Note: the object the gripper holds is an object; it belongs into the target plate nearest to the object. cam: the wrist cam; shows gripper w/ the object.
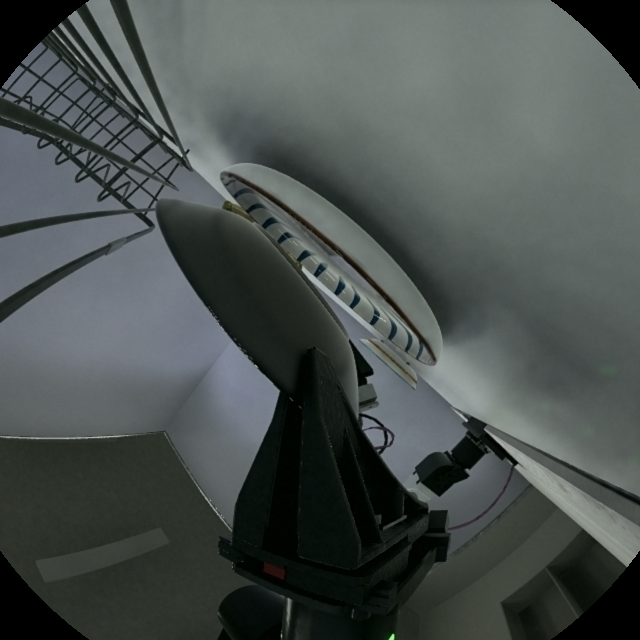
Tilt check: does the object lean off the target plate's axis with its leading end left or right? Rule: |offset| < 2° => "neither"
Right

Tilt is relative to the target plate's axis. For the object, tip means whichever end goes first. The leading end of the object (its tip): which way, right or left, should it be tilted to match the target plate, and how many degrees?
Left, 9°

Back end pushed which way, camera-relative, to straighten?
Away from the camera.

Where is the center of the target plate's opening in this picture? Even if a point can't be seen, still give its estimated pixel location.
(323, 273)

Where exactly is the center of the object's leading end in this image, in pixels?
(301, 281)

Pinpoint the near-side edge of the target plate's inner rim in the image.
(343, 260)

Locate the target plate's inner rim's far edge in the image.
(316, 278)

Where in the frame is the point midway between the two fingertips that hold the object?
(322, 363)

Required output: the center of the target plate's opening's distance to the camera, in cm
19.9 cm

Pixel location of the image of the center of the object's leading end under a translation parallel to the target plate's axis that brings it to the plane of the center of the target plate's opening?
(315, 264)

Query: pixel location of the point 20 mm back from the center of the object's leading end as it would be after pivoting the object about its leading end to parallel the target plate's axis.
(282, 302)

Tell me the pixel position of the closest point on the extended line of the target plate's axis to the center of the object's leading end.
(309, 289)
